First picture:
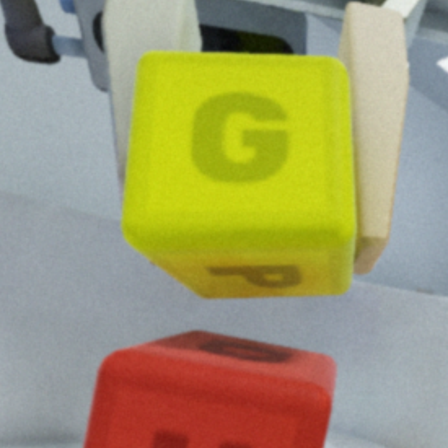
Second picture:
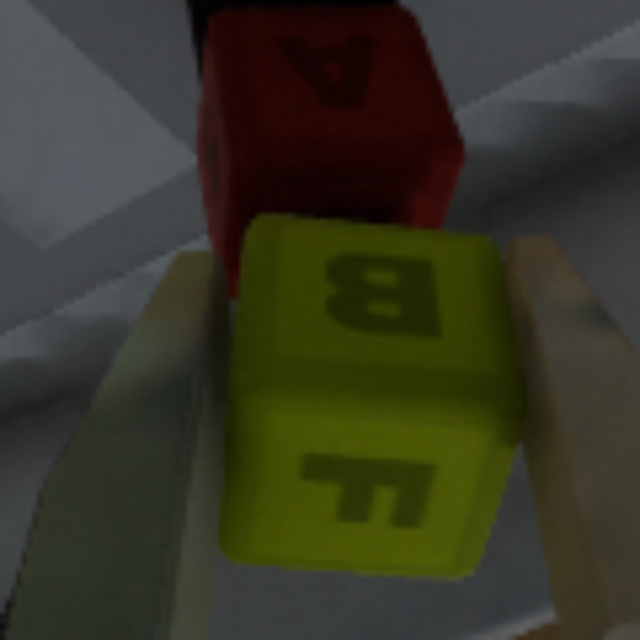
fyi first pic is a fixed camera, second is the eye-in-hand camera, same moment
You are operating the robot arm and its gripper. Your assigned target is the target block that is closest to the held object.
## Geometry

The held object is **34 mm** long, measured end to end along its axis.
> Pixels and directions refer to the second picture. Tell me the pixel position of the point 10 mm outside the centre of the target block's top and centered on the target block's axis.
(355, 292)

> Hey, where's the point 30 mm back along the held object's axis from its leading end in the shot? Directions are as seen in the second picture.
(364, 470)

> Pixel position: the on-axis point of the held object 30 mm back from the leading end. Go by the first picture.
(262, 135)

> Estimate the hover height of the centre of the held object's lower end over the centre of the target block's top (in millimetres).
13.9 mm

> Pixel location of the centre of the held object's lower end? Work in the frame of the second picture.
(360, 314)

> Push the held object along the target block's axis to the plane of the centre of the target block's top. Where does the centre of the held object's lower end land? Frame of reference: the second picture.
(340, 237)

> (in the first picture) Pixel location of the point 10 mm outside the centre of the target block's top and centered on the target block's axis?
(257, 299)

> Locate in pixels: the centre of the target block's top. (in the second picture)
(341, 237)

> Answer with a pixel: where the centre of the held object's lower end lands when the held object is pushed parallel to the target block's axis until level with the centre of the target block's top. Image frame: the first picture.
(246, 351)

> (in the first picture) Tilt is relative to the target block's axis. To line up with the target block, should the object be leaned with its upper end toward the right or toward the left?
Its upper end should be leaned toward the right.

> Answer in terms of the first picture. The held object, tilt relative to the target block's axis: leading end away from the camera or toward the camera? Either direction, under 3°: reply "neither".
Toward

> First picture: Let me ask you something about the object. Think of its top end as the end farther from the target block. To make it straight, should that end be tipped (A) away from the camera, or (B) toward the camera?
B

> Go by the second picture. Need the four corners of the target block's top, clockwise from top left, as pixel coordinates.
(242, 170), (468, 158), (422, 291), (225, 307)

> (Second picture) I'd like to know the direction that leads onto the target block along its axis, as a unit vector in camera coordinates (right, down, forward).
[-0.21, -0.73, 0.65]

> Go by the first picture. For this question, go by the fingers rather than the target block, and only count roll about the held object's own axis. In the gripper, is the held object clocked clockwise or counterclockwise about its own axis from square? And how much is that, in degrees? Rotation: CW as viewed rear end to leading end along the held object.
Clockwise, 9.6°

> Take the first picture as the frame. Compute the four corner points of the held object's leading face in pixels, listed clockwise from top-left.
(116, 245), (353, 241), (349, 298), (199, 302)

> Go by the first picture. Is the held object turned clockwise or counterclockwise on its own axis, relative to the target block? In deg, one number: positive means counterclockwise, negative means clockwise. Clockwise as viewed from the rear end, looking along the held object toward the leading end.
-0.4

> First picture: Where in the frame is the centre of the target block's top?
(247, 351)

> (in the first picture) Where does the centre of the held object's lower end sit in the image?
(261, 278)
